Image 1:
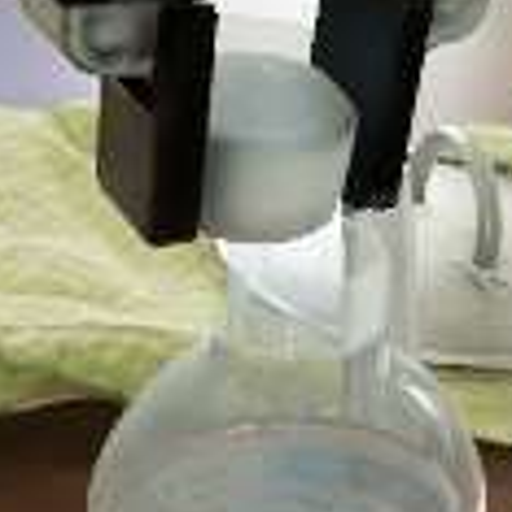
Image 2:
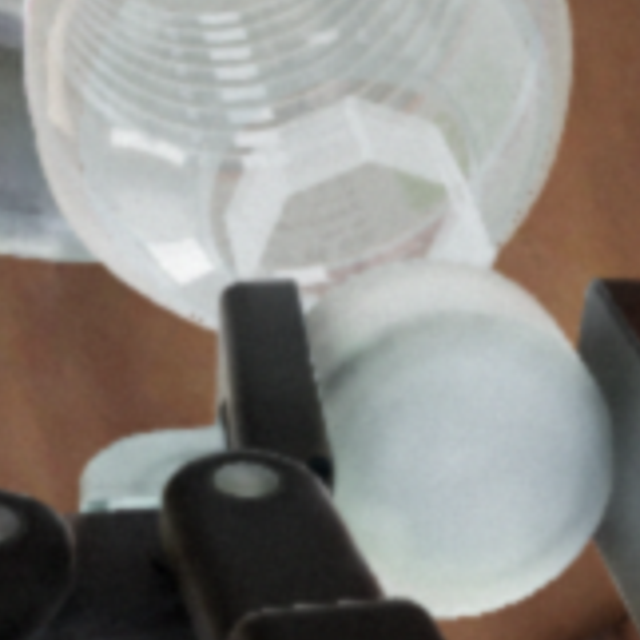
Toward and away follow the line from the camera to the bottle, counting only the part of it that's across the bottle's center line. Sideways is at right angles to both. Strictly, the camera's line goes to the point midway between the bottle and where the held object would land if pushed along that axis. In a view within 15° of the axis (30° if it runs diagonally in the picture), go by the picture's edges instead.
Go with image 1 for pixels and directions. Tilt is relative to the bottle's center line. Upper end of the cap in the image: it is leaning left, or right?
right
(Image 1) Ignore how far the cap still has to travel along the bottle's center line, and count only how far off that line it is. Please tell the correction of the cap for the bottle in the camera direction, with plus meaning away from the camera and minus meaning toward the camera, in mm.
-8.0 mm
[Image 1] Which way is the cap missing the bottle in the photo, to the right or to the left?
It's missing it to the left.
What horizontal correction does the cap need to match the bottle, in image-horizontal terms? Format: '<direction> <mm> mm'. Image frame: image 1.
right 10.4 mm
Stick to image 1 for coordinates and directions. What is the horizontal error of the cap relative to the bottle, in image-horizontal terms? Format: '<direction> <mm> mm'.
left 10.4 mm
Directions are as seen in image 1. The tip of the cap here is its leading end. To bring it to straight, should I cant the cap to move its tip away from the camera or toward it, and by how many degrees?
Tip toward the camera, 8.1°
